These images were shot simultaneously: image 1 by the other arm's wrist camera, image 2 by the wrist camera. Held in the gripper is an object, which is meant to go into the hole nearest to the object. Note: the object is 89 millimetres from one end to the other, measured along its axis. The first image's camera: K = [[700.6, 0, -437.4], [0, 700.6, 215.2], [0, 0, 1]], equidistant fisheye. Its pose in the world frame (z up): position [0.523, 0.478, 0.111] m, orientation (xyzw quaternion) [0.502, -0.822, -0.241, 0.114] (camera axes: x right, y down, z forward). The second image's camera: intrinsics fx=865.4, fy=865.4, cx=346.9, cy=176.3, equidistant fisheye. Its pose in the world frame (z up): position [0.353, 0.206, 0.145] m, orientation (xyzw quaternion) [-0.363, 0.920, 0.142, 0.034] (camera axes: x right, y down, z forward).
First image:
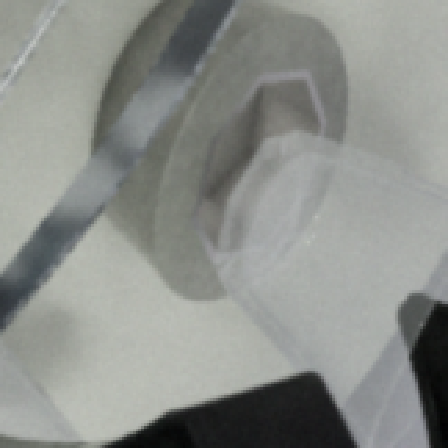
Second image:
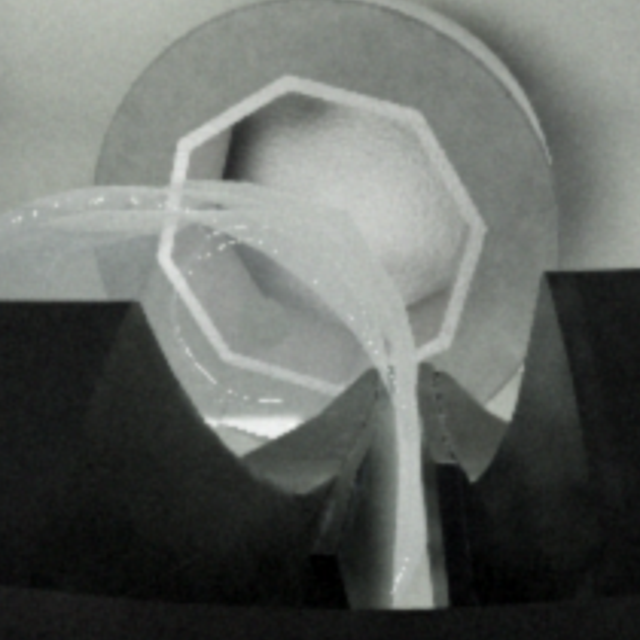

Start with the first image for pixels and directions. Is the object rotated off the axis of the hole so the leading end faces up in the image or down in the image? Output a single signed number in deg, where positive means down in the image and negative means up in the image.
7

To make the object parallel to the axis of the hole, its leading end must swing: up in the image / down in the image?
Up

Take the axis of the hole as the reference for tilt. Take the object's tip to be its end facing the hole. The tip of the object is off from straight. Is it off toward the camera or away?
toward

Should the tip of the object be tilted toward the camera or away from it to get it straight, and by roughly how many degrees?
Away from the camera, 3°

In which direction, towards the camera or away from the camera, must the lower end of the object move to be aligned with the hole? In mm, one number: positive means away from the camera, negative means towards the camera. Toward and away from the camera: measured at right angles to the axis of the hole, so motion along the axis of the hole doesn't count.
9

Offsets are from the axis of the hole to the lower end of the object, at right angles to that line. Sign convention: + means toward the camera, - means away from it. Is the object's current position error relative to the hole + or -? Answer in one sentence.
The error is +.

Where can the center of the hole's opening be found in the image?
[264, 169]

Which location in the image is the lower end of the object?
[265, 214]

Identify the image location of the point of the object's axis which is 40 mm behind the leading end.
[342, 265]

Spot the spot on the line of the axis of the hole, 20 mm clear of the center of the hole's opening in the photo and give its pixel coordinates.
[297, 196]

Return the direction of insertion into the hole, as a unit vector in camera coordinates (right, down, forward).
[0.05, -0.51, 0.86]

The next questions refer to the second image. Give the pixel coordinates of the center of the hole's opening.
[314, 245]

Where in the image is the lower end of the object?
[266, 318]

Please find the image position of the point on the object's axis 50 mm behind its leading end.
[209, 389]

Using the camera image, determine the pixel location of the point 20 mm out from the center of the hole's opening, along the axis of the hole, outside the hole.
[297, 272]

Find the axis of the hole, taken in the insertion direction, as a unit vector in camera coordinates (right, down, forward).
[0.16, -0.24, 0.96]

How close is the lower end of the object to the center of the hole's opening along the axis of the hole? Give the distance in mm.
17 mm

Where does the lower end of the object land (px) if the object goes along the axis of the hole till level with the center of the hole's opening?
[283, 293]

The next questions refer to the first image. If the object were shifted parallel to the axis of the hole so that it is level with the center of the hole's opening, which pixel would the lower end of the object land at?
[238, 191]
